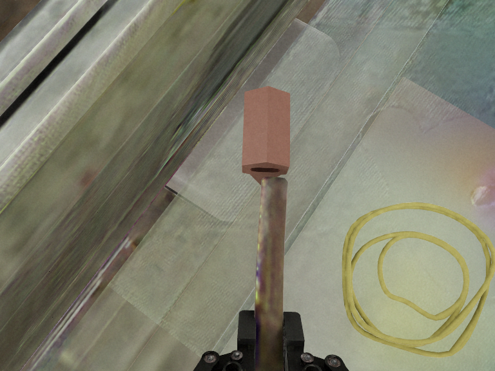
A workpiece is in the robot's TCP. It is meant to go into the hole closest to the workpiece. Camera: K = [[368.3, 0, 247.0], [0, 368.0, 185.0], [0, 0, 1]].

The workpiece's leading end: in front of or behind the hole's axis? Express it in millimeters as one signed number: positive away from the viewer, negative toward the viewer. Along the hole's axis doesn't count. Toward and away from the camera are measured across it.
-1.6

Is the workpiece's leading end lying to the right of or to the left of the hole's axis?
right

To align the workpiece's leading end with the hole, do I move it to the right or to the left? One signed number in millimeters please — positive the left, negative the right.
+4.7

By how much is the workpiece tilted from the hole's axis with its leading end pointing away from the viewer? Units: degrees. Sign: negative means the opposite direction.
-3

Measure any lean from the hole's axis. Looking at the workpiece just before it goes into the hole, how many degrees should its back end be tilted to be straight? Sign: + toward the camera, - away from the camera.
+3°

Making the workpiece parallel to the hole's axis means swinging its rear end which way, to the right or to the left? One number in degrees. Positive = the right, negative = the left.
+1

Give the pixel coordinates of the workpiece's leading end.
[274, 177]

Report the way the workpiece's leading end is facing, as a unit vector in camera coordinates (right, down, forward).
[0.04, -0.98, 0.20]

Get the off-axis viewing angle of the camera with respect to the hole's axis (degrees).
74 degrees

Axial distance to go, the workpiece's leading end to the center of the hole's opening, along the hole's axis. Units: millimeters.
4.3 mm

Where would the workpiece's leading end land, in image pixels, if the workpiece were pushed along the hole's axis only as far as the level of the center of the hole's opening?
[274, 169]

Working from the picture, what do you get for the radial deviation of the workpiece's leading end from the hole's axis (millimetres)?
4.9 mm
